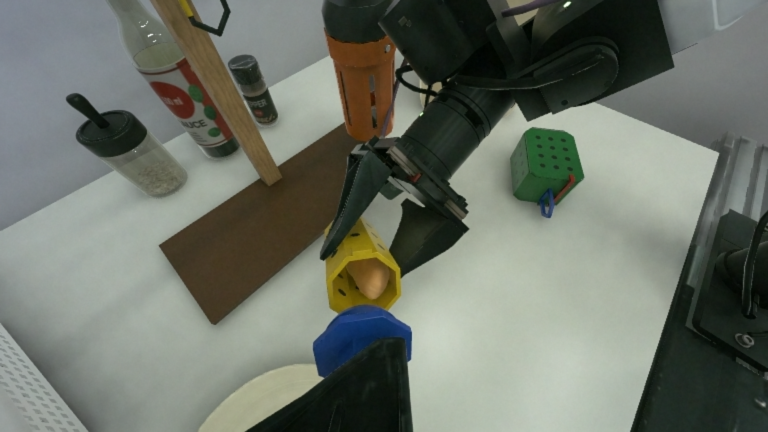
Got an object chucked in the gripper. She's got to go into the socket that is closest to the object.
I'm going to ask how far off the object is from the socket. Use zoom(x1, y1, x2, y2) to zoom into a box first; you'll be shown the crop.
zoom(280, 220, 470, 410)
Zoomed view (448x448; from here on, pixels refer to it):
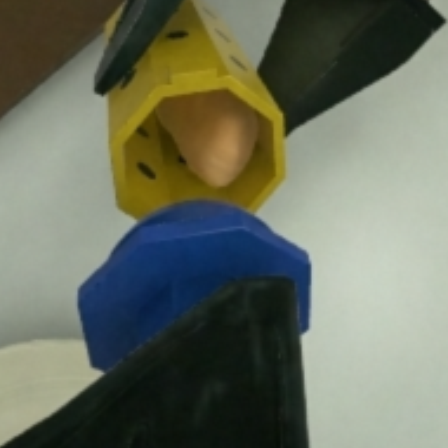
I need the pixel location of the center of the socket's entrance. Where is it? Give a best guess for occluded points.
x=201, y=162
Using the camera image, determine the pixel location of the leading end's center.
x=193, y=257
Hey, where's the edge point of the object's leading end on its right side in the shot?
x=271, y=238
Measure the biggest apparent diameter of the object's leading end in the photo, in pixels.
163 px
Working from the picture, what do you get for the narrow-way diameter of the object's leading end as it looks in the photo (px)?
115 px
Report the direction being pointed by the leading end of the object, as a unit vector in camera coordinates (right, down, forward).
[-0.17, -0.43, 0.89]
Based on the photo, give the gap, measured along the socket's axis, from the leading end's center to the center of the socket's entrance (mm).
28.0 mm
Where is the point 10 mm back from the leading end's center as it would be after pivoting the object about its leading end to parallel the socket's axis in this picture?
x=200, y=289
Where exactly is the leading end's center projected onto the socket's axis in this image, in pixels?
x=220, y=226
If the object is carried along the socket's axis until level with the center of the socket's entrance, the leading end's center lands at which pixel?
x=178, y=188
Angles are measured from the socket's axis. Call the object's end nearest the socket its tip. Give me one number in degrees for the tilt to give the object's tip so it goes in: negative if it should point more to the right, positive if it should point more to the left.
+5.0°
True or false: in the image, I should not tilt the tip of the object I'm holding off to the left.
False
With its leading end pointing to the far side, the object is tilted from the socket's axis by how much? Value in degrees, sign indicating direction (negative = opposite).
-9.7
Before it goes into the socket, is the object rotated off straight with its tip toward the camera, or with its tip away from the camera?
It's rotated with its tip toward the camera.
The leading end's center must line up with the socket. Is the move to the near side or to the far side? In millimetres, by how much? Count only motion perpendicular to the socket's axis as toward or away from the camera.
near side, 5.7 mm
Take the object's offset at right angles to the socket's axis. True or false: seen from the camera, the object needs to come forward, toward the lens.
True
